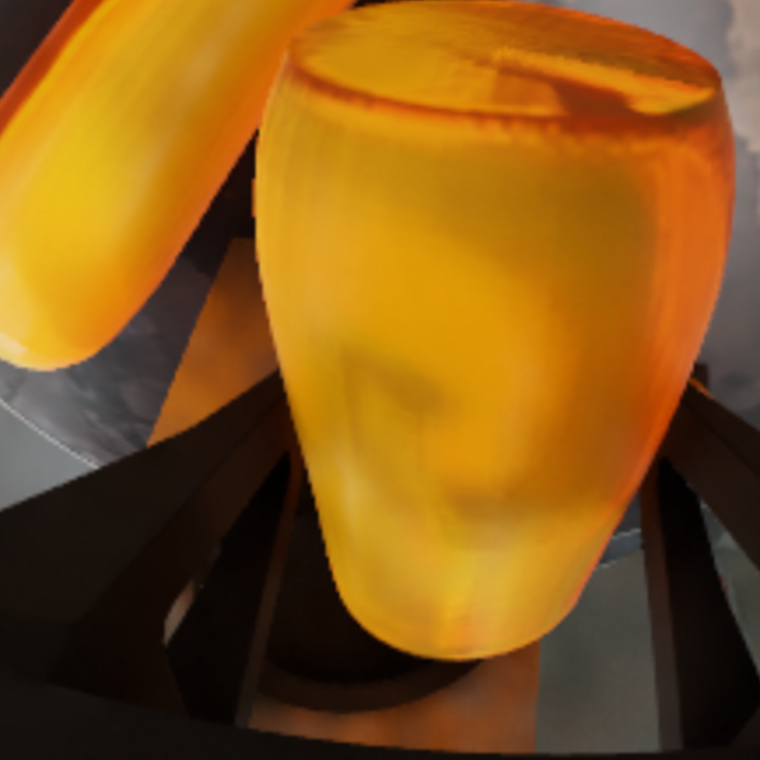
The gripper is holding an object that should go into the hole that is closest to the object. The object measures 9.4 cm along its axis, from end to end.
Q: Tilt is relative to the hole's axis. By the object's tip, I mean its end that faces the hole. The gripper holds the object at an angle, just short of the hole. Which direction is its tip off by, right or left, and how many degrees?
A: Left, 2 degrees
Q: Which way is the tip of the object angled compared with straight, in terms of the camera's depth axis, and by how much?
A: Toward the camera, 11°
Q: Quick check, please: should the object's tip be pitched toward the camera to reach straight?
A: No
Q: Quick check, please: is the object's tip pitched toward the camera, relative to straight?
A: Yes
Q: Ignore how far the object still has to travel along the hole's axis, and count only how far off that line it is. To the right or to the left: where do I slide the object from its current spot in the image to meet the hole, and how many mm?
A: To the left, 19.3 mm
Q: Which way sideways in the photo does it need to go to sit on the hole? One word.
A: left
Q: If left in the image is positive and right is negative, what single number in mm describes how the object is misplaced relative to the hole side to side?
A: -19.3 mm
